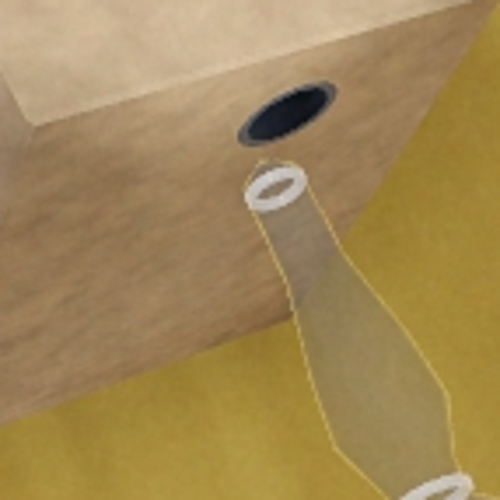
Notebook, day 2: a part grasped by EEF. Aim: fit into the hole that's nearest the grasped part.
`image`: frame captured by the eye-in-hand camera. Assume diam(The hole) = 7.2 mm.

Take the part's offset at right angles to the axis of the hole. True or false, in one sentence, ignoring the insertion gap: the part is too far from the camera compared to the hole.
True, it is too far from the camera.

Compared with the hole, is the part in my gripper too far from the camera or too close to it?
It's too far from the camera.

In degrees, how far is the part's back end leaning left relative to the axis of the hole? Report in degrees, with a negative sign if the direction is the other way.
2

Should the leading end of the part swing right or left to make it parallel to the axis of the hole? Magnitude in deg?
left, 2°

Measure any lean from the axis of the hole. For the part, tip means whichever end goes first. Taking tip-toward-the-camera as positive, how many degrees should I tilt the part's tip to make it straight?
8 degrees

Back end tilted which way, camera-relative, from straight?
Toward the camera.
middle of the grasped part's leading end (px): (261, 159)
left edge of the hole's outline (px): (247, 136)
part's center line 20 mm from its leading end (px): (364, 366)
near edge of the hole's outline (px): (280, 99)
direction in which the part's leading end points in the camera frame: [-0.43, -0.82, 0.38]
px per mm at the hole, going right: 12.6
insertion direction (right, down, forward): [-0.47, -0.85, 0.24]
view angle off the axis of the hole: 69°
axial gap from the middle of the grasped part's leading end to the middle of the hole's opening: 1.1 mm
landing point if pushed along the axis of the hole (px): (254, 147)
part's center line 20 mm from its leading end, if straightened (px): (377, 371)
